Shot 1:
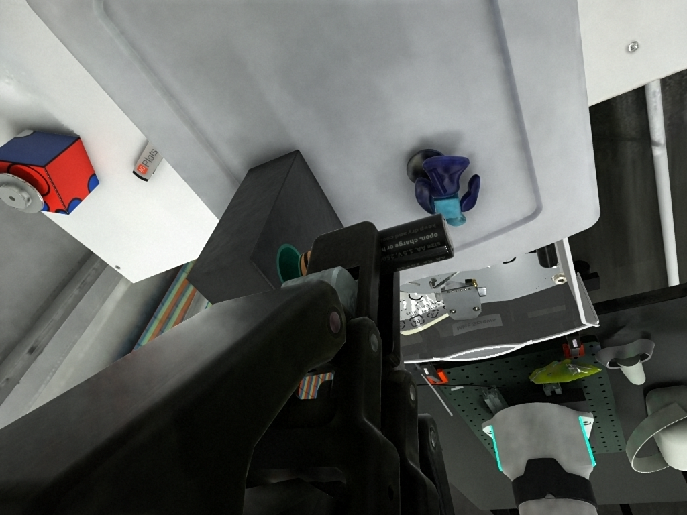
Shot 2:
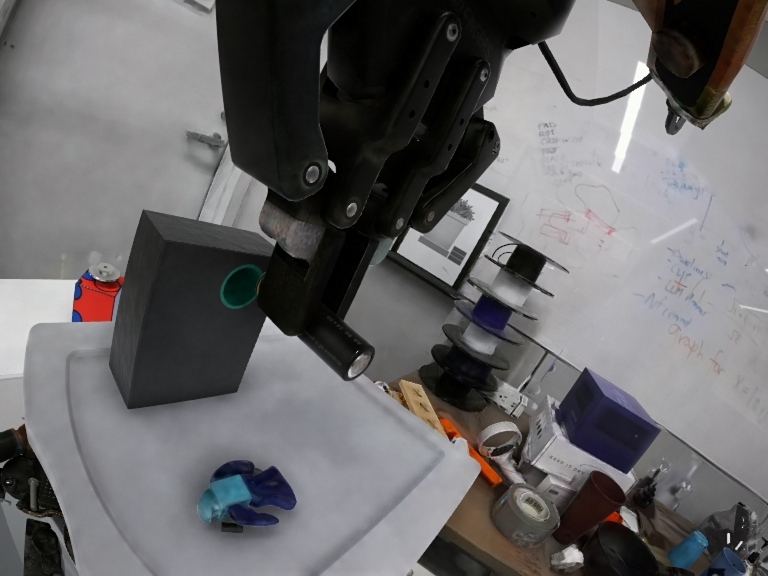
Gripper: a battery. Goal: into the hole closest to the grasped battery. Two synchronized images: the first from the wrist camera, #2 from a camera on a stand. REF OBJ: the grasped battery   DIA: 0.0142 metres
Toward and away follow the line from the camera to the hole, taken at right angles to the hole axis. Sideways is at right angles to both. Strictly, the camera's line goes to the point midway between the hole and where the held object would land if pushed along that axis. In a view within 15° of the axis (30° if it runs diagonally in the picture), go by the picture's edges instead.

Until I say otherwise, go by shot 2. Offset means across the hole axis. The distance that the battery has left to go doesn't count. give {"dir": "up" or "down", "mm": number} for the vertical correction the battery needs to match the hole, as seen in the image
{"dir": "down", "mm": 8.6}
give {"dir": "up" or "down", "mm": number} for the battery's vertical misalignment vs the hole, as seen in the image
{"dir": "up", "mm": 8.6}
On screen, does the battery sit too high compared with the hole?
Yes
